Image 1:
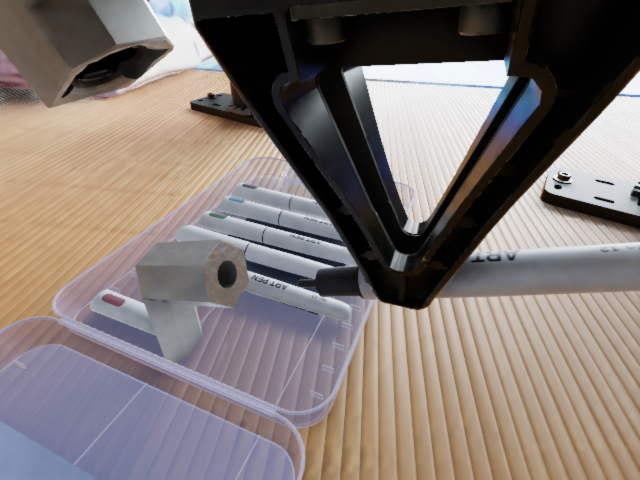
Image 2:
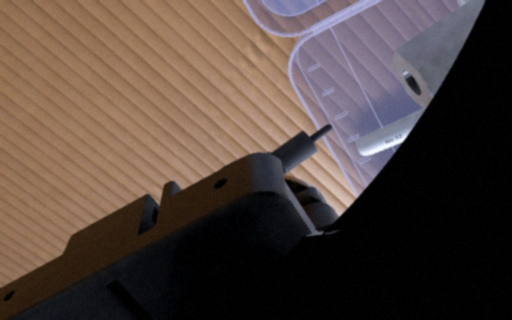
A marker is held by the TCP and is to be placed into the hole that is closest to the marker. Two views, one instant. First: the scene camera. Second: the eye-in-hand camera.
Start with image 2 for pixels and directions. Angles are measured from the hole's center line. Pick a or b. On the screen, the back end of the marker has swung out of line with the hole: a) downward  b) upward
a

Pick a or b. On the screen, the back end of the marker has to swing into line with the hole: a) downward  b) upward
b

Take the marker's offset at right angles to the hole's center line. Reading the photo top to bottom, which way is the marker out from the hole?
Toward the top

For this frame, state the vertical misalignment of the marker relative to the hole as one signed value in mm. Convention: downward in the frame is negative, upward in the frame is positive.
+3.0 mm

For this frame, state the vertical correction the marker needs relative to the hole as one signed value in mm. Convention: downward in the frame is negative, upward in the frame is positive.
-3.0 mm

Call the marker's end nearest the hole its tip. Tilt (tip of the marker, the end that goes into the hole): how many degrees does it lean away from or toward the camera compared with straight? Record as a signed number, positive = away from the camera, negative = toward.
5°
